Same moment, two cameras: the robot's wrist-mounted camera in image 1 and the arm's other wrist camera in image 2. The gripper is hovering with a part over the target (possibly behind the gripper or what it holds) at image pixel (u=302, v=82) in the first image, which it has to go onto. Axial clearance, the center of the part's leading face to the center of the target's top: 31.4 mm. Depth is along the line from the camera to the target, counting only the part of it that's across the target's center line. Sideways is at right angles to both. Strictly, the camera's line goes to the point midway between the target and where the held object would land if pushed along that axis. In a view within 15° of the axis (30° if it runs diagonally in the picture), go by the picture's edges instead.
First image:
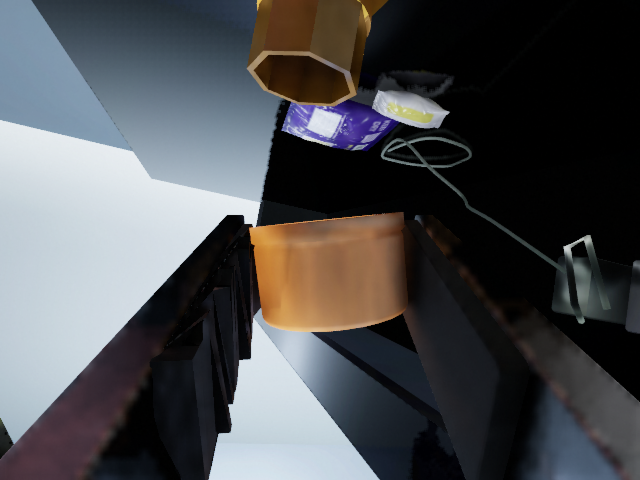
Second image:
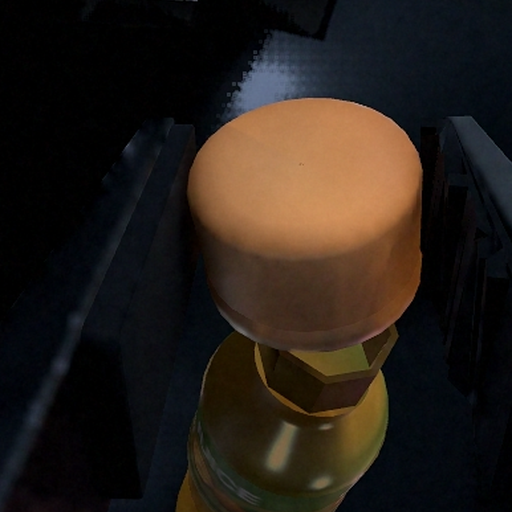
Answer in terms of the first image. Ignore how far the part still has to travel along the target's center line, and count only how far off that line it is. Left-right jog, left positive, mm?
10.3 mm
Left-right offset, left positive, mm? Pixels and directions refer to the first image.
-10.3 mm
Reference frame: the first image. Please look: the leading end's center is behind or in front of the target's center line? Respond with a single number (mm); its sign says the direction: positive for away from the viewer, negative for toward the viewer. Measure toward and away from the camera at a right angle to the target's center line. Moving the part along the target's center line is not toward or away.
-8.6
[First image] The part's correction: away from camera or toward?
Away from the camera.
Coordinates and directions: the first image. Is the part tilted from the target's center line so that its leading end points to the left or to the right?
left
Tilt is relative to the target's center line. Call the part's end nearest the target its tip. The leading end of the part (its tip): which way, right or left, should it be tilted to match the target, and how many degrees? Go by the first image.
Right, 16°
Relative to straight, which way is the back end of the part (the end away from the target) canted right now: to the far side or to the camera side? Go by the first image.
Far side
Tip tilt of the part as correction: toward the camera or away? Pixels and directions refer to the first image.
As correction, the tip should be tilted 6° away from the camera.
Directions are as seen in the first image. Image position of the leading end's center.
(325,219)
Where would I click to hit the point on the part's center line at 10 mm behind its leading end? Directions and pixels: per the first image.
(330,268)
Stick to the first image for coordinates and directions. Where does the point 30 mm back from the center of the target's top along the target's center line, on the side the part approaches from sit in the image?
(278,209)
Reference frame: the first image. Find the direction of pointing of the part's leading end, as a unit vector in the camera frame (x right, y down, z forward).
[-0.10, -0.99, -0.06]
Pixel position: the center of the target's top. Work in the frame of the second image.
(333,321)
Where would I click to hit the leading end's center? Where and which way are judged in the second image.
(312,262)
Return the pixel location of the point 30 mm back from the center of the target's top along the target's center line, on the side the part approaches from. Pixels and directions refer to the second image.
(377,231)
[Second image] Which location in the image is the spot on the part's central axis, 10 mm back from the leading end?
(306,214)
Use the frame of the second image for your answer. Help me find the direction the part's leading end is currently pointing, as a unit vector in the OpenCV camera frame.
[0.13, 0.69, 0.72]
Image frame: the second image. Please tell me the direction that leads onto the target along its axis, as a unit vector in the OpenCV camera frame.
[-0.14, 0.59, 0.80]
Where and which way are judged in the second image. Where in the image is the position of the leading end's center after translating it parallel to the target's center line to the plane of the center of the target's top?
(277,354)
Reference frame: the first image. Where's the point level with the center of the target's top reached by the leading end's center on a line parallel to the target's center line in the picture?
(351,72)
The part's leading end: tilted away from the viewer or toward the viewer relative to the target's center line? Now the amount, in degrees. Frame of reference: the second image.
1 degree toward
